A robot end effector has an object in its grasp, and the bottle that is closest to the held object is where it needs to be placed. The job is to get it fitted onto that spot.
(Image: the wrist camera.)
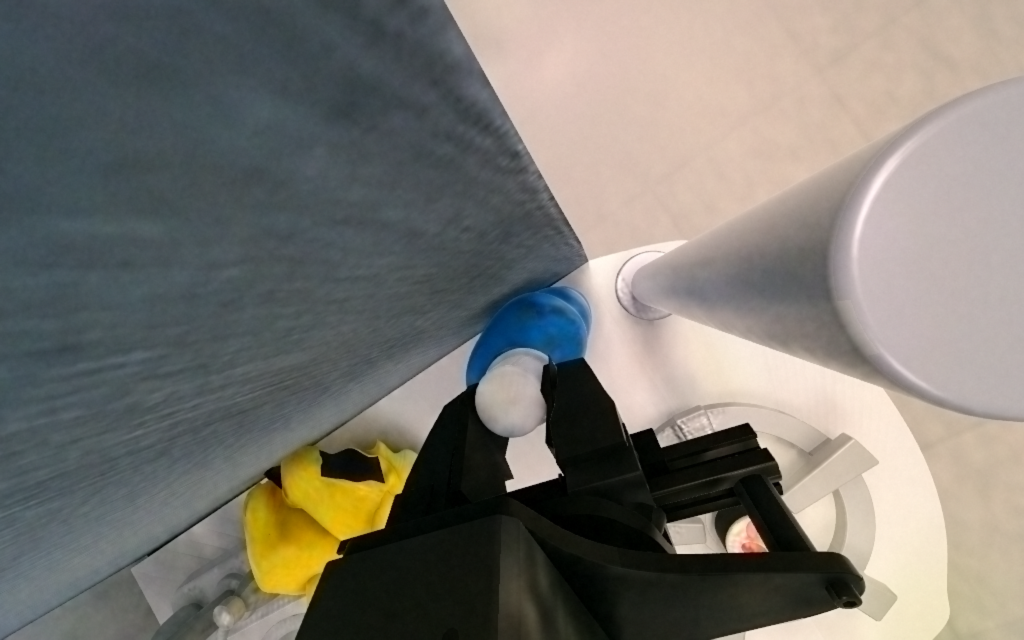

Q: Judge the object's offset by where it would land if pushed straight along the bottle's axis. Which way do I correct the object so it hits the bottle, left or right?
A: left
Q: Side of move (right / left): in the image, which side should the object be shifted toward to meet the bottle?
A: Left
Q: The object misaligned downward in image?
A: Yes
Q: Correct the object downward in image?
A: No
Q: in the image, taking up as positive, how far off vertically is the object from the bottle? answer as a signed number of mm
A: -3 mm
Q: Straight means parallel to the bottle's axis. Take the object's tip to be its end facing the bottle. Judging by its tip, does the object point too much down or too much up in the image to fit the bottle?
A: down
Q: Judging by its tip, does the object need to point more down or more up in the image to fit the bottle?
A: up
